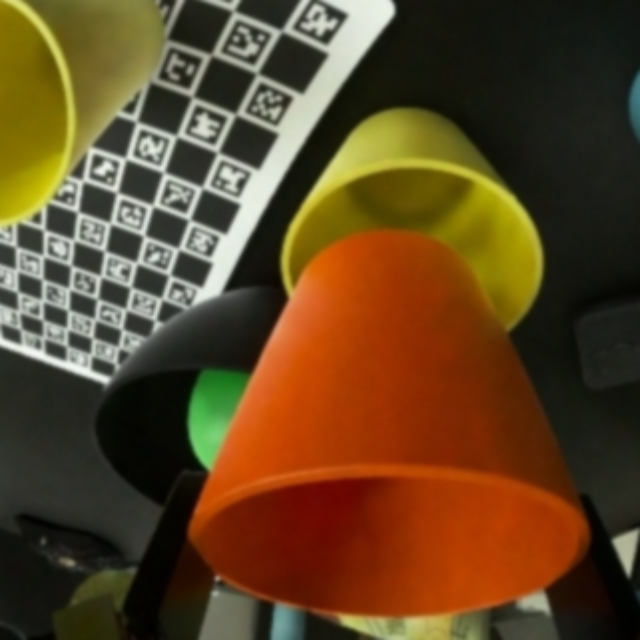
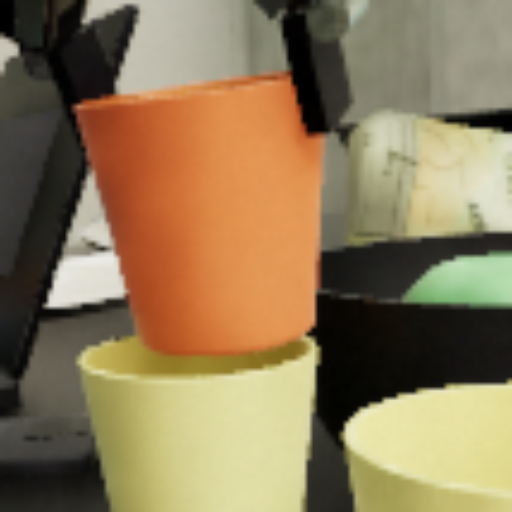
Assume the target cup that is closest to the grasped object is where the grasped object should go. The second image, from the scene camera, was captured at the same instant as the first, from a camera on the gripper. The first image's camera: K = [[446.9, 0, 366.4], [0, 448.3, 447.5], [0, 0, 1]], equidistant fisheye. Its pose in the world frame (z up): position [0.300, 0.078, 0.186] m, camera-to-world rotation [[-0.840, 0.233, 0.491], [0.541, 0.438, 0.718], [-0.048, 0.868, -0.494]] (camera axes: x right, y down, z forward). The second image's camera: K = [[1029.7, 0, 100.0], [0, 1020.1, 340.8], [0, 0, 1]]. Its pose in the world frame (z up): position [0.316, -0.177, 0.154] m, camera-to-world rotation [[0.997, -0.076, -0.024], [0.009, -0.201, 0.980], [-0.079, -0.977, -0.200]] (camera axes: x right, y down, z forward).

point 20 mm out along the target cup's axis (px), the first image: (414, 326)
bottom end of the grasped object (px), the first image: (389, 310)
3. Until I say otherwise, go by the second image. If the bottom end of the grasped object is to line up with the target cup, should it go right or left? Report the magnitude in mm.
left, 10 mm
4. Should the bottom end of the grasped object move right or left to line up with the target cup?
left
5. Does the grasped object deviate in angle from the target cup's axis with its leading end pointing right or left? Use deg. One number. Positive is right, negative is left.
3
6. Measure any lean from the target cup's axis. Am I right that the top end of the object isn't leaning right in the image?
Yes
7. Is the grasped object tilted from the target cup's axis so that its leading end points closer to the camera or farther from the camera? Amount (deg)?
farther, 4 degrees
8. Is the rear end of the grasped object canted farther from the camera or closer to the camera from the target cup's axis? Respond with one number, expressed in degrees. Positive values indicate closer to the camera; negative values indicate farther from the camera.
4
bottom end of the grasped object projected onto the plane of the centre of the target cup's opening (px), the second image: (227, 345)
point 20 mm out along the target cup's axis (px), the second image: (192, 290)
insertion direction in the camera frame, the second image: [0.08, 0.98, 0.20]
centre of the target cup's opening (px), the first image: (413, 279)
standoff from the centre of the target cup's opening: 4 mm
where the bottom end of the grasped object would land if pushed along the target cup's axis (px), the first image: (389, 301)
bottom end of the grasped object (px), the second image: (226, 332)
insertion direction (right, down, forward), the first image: [0.05, -0.87, 0.49]
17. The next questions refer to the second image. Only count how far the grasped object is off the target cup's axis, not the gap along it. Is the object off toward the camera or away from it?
away
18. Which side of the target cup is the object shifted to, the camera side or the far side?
The far side, 5 mm.
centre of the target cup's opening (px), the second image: (196, 350)
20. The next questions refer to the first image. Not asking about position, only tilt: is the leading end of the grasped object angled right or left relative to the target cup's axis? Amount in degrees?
left, 1 degree
